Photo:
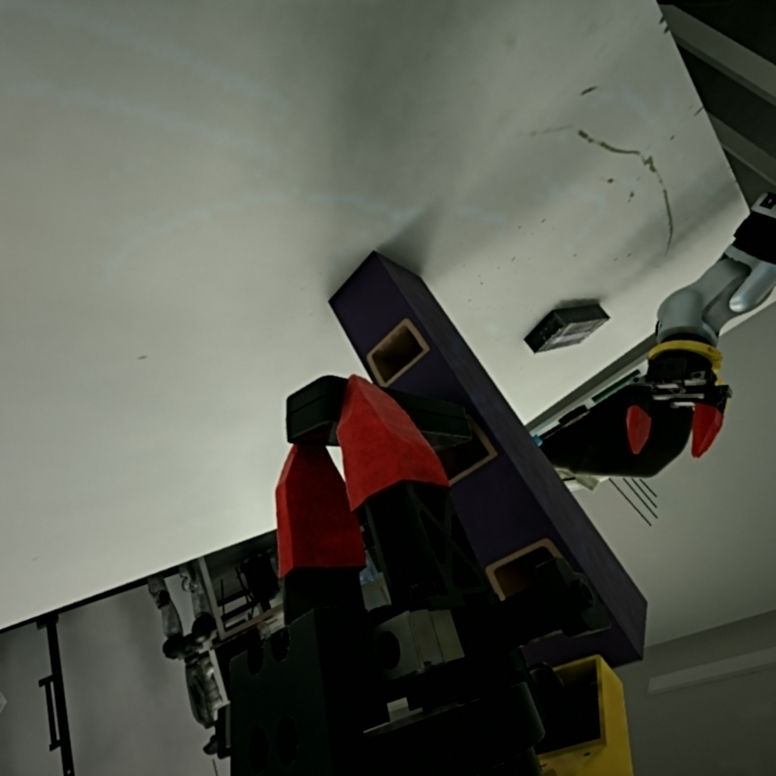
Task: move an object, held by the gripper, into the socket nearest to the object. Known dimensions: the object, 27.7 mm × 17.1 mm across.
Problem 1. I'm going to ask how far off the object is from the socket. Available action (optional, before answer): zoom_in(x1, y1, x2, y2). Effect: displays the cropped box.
zoom_in(310, 330, 580, 600)
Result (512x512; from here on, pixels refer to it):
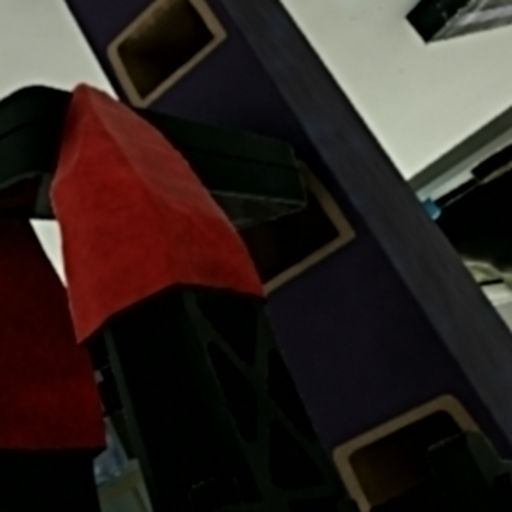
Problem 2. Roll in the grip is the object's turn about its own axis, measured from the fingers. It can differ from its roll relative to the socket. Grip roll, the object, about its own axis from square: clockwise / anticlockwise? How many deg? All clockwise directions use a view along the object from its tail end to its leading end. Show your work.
Across its leading end, its midline runs from (257, 159) to (270, 219)
Square in the fingers, that would run from (250, 163) to (278, 215)
So it's rolled about 17° clockwise
Answer: 17 degrees clockwise
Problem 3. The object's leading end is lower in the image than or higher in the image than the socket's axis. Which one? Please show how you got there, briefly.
Leading end at (263, 188), socket at (273, 231)
Gap along the axis ≈ 4.2 mm
Pushed straight in, it lands at (270, 188)
Its miss has a component of 43.6 px toward the top of the picture
Scale that way ≈ 3.76 px/mm
Offset = 43.6 / 3.76 = 11.6 mm
Answer: higher
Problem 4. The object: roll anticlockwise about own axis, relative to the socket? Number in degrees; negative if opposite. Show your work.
Across its leading end, its midline runs from (257, 159) to (270, 219)
Matched to the socket, that would run from (250, 162) to (277, 215)
So it's rolled about 16° clockwise
Answer: -16
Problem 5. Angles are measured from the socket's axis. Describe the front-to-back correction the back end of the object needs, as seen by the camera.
Leaning toward the camera
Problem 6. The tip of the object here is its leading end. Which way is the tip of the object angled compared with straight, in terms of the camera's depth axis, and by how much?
Toward the camera, 6°
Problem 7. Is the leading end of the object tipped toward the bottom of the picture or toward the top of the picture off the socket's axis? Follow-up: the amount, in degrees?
7 degrees down
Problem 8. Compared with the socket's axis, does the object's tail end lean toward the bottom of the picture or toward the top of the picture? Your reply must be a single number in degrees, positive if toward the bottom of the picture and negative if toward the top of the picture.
-7
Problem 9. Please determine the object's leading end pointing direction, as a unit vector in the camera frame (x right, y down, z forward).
[0.67, 0.16, 0.72]
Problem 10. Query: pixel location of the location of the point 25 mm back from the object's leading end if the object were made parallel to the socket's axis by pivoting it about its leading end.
(216, 191)
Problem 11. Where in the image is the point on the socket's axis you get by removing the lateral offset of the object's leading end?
(266, 233)
